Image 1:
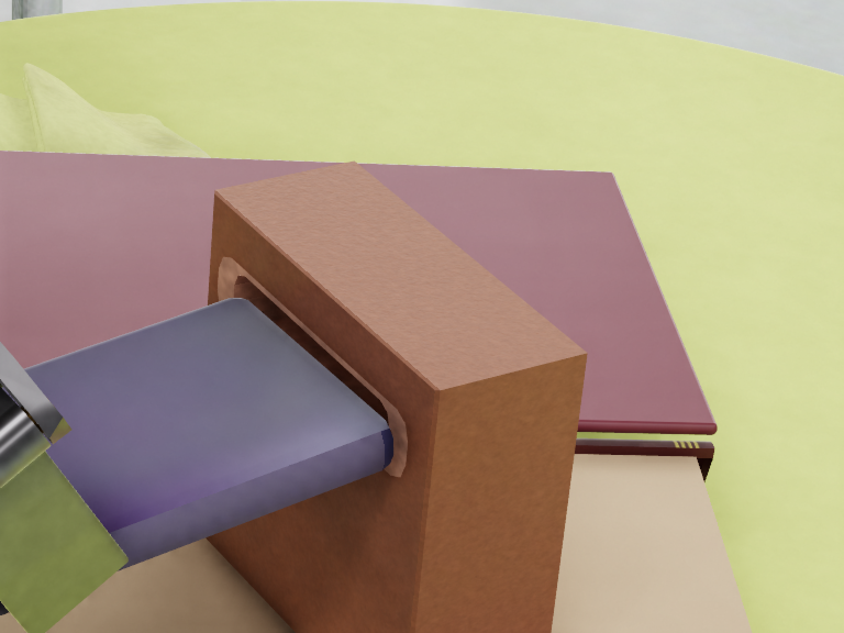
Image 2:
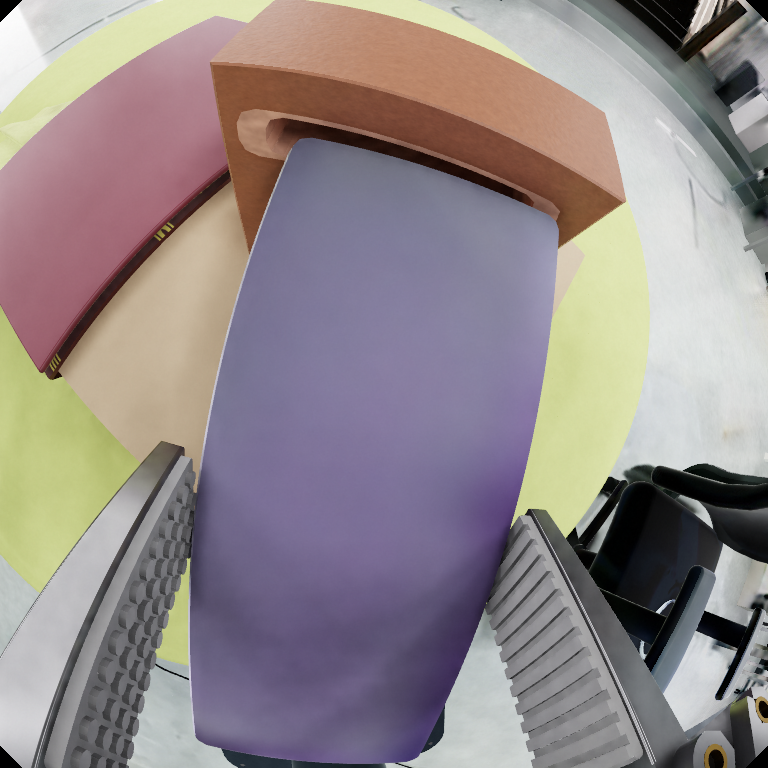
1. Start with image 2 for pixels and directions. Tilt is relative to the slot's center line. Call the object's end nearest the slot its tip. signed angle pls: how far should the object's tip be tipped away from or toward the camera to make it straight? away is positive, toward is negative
+6.4°
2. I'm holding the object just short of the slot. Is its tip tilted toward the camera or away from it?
Toward the camera.
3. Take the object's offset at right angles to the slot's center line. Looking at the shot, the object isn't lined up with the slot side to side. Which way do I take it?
Left
